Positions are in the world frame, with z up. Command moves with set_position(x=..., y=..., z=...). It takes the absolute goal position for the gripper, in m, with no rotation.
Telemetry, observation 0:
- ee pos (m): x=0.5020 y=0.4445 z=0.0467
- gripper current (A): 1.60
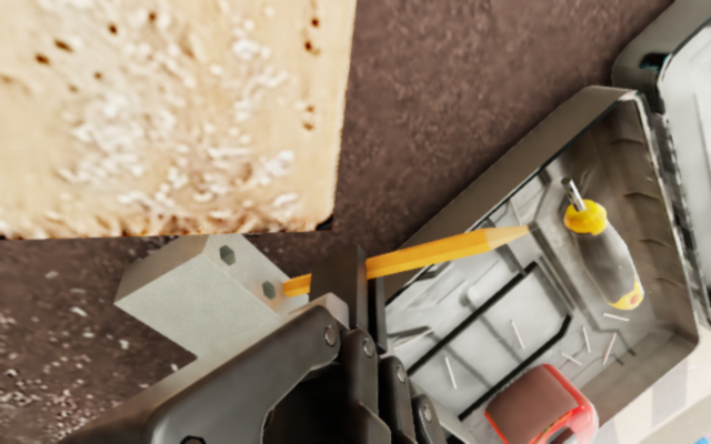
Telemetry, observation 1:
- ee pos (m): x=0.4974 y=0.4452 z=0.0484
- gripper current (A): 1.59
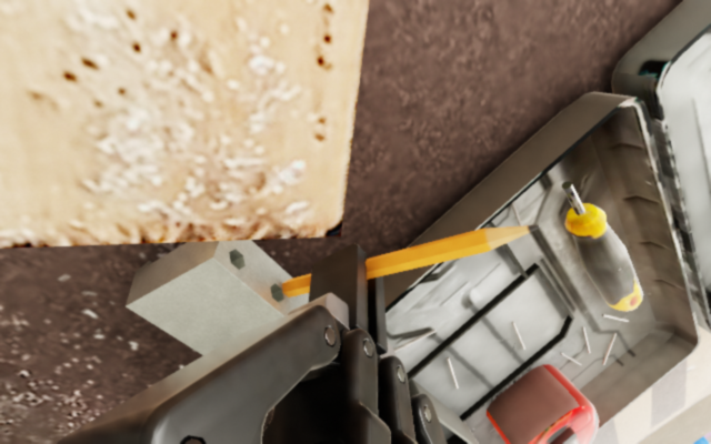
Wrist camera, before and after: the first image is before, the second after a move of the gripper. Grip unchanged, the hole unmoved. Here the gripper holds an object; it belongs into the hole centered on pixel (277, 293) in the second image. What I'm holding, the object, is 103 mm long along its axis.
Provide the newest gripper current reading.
1.59 A
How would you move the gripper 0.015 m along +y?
set_position(x=0.4974, y=0.4602, z=0.0484)
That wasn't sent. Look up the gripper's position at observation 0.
x=0.5020 y=0.4445 z=0.0467
